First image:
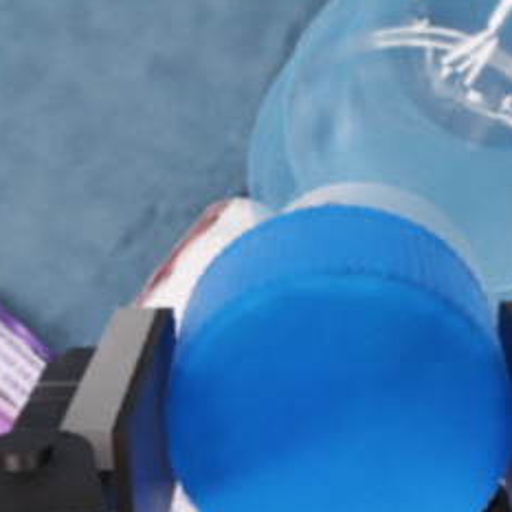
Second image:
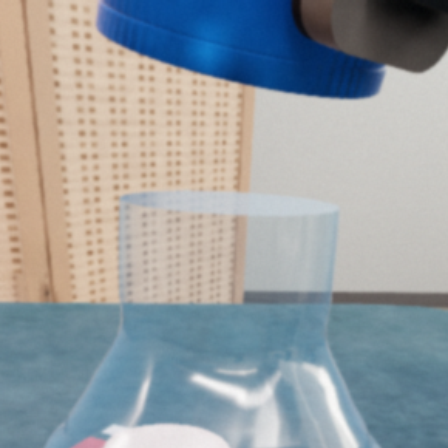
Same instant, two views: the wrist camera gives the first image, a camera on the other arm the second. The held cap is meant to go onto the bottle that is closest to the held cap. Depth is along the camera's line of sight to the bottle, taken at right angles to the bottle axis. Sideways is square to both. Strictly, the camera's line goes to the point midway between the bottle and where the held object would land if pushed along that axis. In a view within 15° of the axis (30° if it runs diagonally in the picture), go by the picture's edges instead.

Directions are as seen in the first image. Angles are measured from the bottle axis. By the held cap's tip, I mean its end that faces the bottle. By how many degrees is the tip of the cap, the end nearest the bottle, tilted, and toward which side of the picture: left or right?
13° to the left

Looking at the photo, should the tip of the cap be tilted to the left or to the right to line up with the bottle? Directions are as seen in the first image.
To the right.

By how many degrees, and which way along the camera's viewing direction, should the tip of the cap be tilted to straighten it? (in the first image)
6° toward the camera

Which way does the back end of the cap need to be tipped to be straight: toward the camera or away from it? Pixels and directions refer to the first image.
The back end needs to be tipped away from the camera.

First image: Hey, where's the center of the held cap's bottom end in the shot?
[336, 351]

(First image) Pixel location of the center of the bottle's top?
[367, 293]

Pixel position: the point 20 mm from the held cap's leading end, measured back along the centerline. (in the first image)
[339, 433]

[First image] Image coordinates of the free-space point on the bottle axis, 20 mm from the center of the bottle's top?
[334, 359]

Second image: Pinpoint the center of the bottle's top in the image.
[229, 200]

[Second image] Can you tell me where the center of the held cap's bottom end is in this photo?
[240, 56]

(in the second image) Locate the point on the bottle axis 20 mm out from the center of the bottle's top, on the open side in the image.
[236, 48]

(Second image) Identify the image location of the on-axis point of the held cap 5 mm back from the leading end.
[247, 15]

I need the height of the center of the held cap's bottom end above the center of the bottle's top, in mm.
19.0 mm

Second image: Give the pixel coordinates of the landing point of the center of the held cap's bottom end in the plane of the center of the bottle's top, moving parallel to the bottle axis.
[232, 200]

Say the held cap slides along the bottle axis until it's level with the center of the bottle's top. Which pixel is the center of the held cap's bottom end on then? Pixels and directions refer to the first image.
[367, 289]
